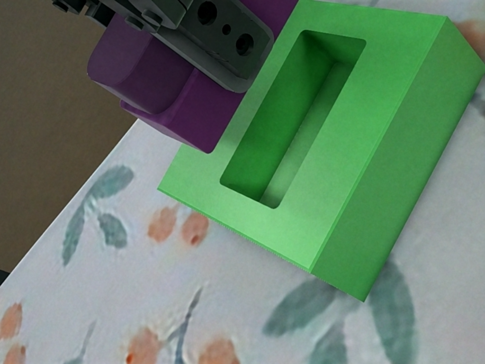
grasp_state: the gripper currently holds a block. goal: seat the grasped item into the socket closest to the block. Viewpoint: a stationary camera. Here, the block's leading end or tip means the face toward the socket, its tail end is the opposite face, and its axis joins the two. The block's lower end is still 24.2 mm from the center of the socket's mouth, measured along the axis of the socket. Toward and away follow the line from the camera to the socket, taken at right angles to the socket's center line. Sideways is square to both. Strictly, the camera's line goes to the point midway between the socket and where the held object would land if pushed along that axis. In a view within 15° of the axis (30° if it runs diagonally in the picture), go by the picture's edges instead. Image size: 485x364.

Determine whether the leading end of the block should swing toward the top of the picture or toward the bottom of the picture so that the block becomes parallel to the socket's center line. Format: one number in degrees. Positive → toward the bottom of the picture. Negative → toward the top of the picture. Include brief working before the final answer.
Leading end at (231, 61)
10 mm back along its center line: (211, 45)
If it were straight, that would be at (211, 46)
The difference has a component of 0.0 px toward the bottom of the picture
At about 3.12 px/mm, that's 0.0 / 3.12 = 0.0 mm
Its tail end leans asin(0.0 / 10) = 0° that way
So: 0
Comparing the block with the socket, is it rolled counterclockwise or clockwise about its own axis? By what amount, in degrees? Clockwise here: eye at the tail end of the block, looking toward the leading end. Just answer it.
Clockwise, 1 degree
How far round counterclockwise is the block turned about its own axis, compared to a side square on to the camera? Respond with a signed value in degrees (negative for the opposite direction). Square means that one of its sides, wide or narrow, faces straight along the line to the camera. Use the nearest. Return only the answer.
14
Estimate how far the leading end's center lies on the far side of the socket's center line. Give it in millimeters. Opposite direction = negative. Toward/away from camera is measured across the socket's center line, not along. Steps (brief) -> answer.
Leading end at (231, 61), socket at (290, 114)
Gap along the axis ≈ 24.2 mm
Pushed straight in, it lands at (274, 96)
Its miss has a component of 22.9 px to the far side
Scale that way ≈ 1.88 px/mm
Offset = 22.9 / 1.88 = 12.2 mm
So: 12.2
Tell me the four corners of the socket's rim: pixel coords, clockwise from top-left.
(302, 29), (368, 40), (276, 210), (217, 183)
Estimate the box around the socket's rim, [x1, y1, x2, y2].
[217, 29, 368, 210]
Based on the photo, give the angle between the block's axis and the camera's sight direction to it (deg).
56 degrees
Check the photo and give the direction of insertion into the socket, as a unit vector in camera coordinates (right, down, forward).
[0.63, 0.40, 0.67]
